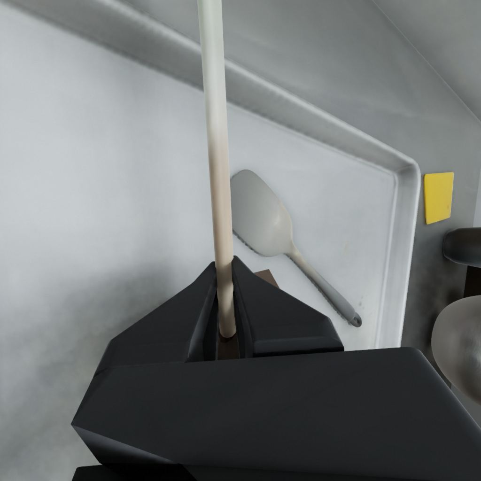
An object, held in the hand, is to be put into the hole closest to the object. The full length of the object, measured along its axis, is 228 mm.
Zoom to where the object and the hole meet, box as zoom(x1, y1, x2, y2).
zoom(90, 160, 340, 410)
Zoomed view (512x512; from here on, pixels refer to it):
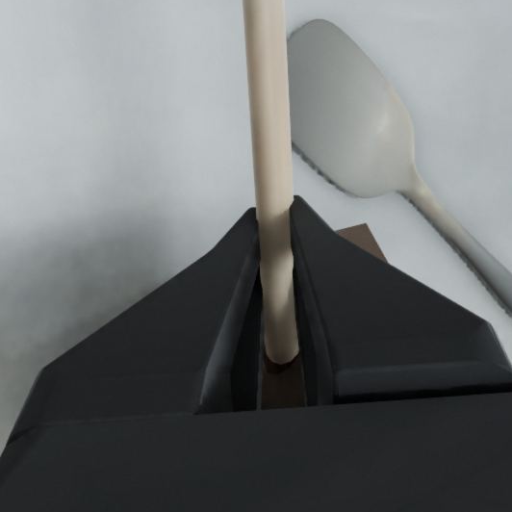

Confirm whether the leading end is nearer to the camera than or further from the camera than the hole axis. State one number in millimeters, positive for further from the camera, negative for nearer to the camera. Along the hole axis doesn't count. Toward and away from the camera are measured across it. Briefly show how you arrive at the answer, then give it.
Leading end at (283,348), hole at (281,341)
Gap along the axis ≈ 1.0 mm
Pushed straight in, it lands at (284,352)
Its miss has a component of 11.3 px nearer to the camera
Scale that way ≈ 2.18 px/mm
Offset = 11.3 / 2.18 = 5.2 mm
Answer: -5.2

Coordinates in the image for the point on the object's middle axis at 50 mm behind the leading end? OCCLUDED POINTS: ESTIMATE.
(272,159)

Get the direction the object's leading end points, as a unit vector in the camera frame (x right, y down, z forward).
[0.04, 0.97, 0.25]

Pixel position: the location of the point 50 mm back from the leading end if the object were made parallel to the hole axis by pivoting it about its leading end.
(231,165)
